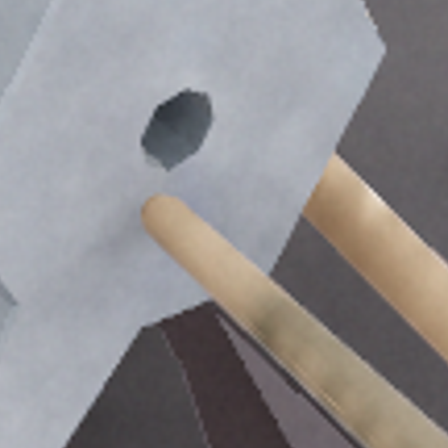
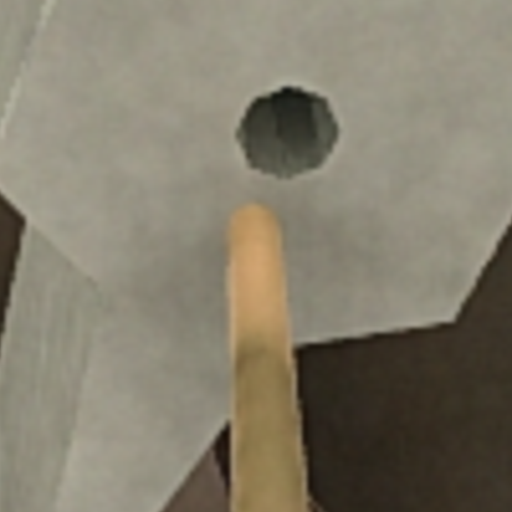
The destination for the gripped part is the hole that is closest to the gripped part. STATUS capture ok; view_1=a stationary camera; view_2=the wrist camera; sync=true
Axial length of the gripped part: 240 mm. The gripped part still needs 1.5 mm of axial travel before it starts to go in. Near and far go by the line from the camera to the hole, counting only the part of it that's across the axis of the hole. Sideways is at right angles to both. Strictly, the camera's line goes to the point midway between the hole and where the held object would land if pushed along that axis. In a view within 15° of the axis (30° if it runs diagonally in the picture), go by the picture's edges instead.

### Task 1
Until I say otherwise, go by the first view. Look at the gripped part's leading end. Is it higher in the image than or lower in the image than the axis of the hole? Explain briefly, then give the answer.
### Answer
Leading end at (153, 207), hole at (177, 129)
Gap along the axis ≈ 1.5 mm
Pushed straight in, it lands at (140, 197)
Its miss has a component of 75.4 px toward the bottom of the picture
Scale that way ≈ 14.68 px/mm
Offset = 75.4 / 14.68 = 5.1 mm
Final answer: lower

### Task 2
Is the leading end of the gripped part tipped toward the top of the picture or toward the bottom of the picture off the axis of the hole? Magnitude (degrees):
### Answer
2° up

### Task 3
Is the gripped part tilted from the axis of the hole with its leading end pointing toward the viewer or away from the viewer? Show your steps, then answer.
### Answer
If it were straight, the gripped part would be seen about 50° from end-on
It's seen about 48° from end-on
Its tail end leans 50 - 48 = 2° toward the viewer, so its leading end points away from the viewer
Final answer: away

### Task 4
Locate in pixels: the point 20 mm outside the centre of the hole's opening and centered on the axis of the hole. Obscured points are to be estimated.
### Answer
(359, 276)

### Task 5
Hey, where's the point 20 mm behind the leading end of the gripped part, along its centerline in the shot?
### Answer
(319, 361)

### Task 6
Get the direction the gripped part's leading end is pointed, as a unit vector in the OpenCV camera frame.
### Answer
[-0.58, -0.50, 0.64]

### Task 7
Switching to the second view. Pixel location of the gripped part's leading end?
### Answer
(252, 217)

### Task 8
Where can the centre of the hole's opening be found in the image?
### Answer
(287, 133)

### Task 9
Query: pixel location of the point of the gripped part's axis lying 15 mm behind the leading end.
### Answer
(262, 370)

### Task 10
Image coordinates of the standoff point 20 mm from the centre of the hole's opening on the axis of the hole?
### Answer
(328, 337)

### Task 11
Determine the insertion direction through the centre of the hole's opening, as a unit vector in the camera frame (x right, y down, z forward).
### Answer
[-0.13, -0.75, 0.65]

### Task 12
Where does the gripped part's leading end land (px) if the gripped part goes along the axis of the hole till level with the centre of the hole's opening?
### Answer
(250, 203)
